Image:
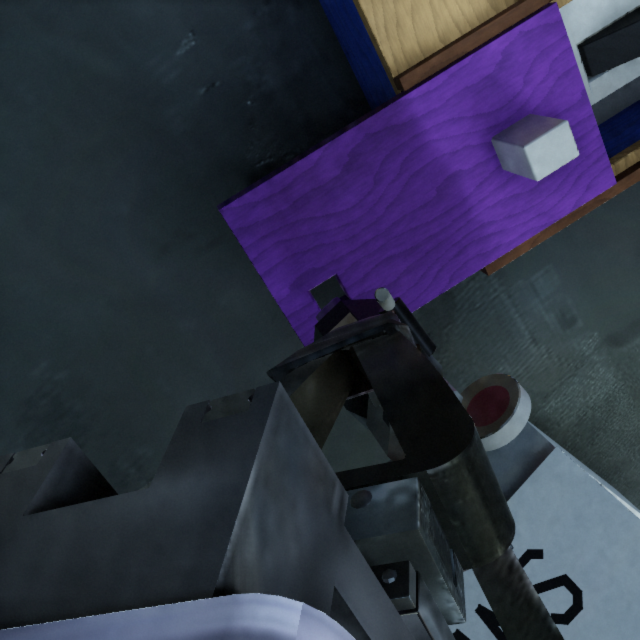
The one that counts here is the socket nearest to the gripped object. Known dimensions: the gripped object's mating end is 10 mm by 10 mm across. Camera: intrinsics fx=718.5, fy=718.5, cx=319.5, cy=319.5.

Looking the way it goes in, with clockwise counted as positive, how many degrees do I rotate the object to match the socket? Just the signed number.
+13

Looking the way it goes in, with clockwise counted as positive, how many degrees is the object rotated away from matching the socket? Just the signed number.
-13

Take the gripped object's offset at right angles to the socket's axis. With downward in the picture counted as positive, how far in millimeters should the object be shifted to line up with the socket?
+2 mm

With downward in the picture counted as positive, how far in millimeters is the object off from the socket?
-2 mm

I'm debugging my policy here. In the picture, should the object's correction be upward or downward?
Downward

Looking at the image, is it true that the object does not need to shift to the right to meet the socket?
No

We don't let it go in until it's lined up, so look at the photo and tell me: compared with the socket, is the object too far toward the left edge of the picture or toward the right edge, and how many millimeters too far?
Toward the left edge, 5 mm
